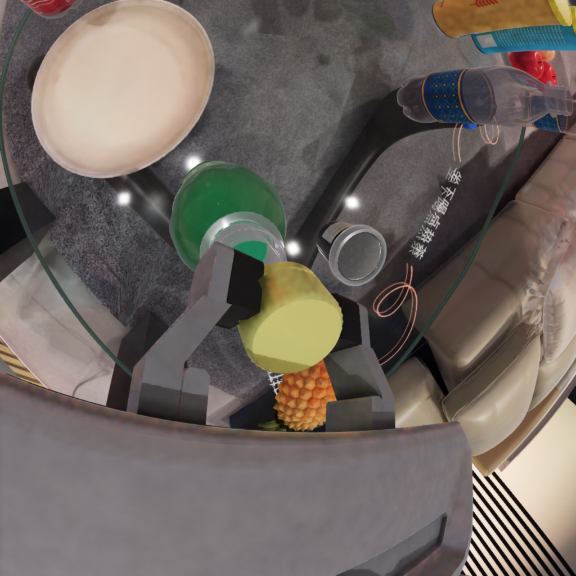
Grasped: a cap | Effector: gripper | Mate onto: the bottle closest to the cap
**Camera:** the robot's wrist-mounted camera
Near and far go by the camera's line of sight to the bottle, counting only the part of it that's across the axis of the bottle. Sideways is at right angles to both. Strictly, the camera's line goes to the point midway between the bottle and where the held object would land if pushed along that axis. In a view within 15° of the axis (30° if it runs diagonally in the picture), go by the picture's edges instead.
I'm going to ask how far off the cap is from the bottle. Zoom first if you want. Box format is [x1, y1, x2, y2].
[160, 140, 360, 340]
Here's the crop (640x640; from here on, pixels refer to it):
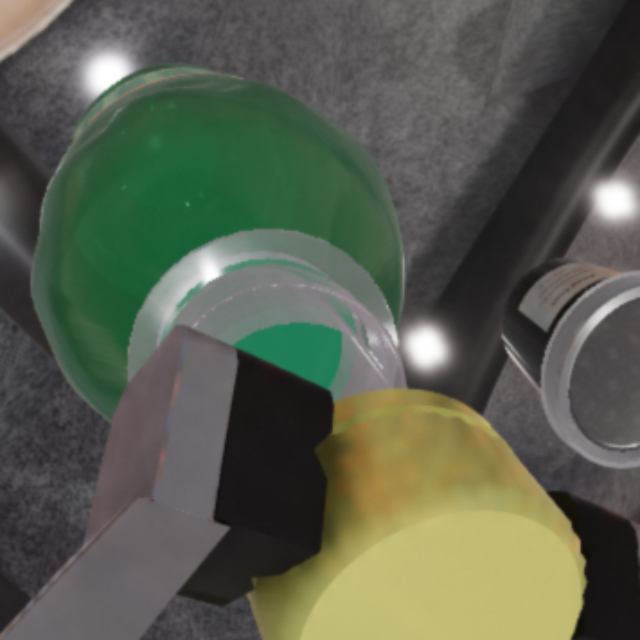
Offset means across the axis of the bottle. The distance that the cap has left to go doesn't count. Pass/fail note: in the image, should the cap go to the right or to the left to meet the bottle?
To the left
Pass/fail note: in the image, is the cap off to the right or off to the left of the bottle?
Off to the right
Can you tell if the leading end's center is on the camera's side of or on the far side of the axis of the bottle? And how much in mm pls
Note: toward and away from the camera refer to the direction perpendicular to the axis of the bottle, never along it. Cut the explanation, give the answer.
far side, 13 mm
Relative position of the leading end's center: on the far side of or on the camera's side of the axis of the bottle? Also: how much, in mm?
far side, 13 mm
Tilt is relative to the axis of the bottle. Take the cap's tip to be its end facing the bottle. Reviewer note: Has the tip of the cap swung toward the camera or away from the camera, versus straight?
The tip has swung 4° toward the camera.
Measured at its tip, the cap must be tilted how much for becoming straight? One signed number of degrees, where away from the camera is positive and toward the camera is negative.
+4°
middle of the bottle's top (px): (293,424)
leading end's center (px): (379,524)
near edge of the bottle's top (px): (236,318)
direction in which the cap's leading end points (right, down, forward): [-0.33, -0.49, 0.81]
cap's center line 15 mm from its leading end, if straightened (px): (424,604)
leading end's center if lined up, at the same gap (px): (302,443)
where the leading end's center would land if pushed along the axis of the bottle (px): (366,502)
